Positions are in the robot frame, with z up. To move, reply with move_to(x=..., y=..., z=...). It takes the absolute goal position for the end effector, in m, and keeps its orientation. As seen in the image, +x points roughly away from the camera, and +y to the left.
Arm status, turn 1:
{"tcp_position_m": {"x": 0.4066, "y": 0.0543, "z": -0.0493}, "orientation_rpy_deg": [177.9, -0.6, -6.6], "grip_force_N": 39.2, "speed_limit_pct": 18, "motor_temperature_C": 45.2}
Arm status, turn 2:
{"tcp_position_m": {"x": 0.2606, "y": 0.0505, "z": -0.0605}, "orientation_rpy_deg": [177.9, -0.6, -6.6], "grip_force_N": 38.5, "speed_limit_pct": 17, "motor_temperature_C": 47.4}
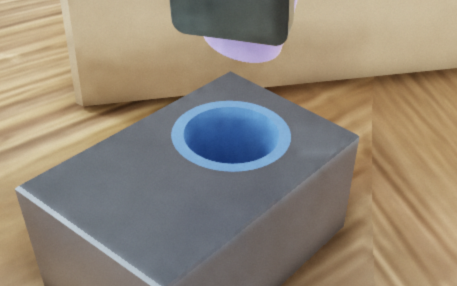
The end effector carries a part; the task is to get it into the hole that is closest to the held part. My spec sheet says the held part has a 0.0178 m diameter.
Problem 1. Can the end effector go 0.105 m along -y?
move_to(x=0.2606, y=-0.0545, z=-0.0605)
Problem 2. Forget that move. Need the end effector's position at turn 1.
{"x": 0.4066, "y": 0.0543, "z": -0.0493}
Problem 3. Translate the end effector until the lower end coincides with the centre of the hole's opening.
move_to(x=0.2607, y=0.0525, z=-0.0849)
